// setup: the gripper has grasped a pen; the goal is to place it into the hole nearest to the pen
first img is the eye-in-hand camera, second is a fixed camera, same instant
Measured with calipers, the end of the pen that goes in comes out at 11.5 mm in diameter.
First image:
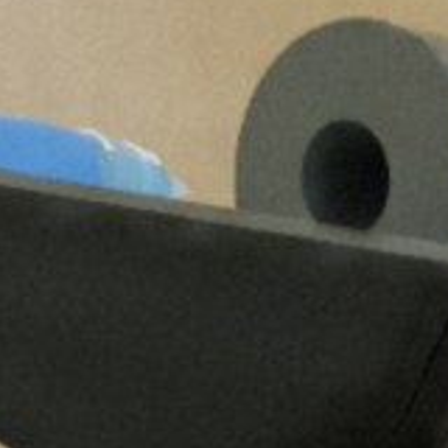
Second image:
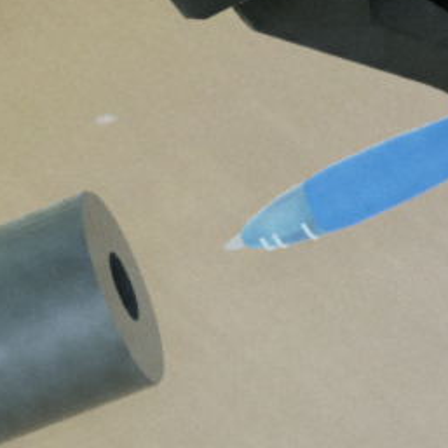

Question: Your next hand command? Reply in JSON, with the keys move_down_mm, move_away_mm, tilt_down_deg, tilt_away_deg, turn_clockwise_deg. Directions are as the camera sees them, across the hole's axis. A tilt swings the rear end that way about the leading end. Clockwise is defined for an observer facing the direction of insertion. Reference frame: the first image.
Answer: {"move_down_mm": -2.0, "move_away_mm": -6.1, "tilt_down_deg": 1, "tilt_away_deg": 10, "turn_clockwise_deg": 0}
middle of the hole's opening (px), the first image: [343, 177]
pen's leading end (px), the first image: [185, 189]
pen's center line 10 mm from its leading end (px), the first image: [123, 186]
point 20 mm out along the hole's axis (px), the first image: [215, 170]
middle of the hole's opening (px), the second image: [124, 286]
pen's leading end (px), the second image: [225, 248]
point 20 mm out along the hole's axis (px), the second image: [227, 246]
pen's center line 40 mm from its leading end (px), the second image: [422, 159]
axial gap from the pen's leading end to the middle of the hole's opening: 18.6 mm
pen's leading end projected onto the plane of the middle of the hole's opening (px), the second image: [131, 284]
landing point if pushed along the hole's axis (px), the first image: [304, 193]
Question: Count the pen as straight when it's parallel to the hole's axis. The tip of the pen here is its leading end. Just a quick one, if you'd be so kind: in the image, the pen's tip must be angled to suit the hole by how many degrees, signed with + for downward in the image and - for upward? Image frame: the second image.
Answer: -3.0°
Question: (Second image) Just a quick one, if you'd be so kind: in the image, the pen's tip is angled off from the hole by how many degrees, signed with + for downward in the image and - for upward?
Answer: +3.0°
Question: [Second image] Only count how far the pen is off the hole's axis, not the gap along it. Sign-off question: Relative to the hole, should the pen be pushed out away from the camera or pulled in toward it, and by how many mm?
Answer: In toward the camera, 6.4 mm
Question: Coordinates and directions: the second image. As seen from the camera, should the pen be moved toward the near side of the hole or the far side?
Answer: near
